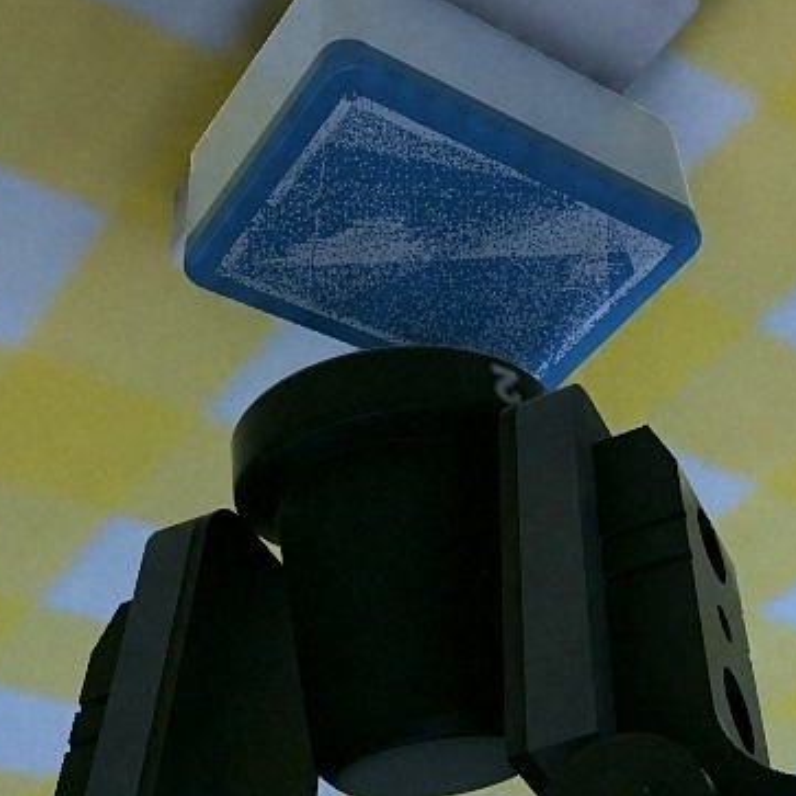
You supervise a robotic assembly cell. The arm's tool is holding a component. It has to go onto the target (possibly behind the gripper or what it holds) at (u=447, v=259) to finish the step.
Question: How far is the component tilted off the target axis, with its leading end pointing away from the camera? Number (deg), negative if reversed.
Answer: -9.7
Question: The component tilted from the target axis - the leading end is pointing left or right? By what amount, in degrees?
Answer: Left, 2.8°
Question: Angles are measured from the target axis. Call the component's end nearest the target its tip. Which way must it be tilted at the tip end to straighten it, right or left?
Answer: right
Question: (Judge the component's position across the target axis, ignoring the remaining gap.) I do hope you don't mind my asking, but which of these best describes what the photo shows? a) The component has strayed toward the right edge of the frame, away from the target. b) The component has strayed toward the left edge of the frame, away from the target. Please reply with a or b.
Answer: b
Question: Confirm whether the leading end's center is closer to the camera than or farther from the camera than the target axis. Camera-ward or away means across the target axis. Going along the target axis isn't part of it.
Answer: Farther
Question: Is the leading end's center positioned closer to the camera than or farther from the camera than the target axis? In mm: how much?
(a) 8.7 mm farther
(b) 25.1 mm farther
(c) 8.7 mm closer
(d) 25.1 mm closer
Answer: a
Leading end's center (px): [395, 429]
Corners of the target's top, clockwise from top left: [335, 49], [717, 238], [531, 418], [169, 281]
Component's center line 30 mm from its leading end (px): [433, 733]
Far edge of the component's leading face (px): [403, 501]
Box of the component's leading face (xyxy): [230, 339, 555, 503]
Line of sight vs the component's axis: 60.5°
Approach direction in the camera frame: [-0.11, -0.76, 0.64]
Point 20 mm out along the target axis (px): [462, 418]
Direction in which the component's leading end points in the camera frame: [-0.15, -0.85, 0.50]
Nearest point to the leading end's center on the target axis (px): [457, 363]
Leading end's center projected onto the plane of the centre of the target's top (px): [389, 325]
